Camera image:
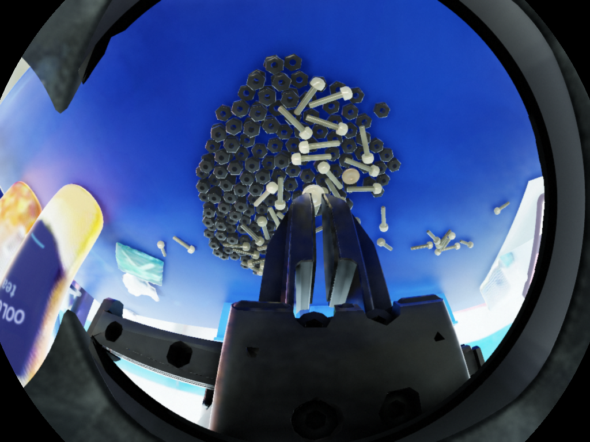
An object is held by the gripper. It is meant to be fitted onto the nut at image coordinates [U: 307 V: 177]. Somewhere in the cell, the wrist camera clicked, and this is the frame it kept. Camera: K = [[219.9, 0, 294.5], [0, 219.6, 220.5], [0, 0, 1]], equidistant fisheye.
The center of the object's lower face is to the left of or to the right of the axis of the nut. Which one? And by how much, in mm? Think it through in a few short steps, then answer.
Leading end at (313, 195), nut at (307, 177)
Gap along the axis ≈ 12.7 mm
Pushed straight on, it lands at (311, 181)
Its miss has a component of 3.5 px right
Scale that way ≈ 1.81 px/mm
Offset = 3.5 / 1.81 = 1.9 mm
So: Right, 1.9 mm
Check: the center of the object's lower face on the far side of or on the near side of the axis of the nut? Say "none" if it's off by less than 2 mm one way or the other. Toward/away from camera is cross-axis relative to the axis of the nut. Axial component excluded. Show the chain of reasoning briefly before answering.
Leading end at (313, 195), nut at (307, 177)
Gap along the axis ≈ 12.7 mm
Pushed straight on, it lands at (311, 181)
Its miss has a component of 5.0 px to the far side
Scale that way ≈ 1.53 px/mm
Offset = 5.0 / 1.53 = 3.3 mm
So: Far side
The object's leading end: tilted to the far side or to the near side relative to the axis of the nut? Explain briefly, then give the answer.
If it were straight, the object would be seen about 36° from end-on
It's seen about 23° from end-on
Its back end leans 36 - 23 = 13° to the near side, so its leading end points to the far side
So: Far side
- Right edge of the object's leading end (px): (324, 193)
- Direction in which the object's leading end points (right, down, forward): [0.01, -0.50, 0.87]
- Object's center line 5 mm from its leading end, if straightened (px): (314, 201)
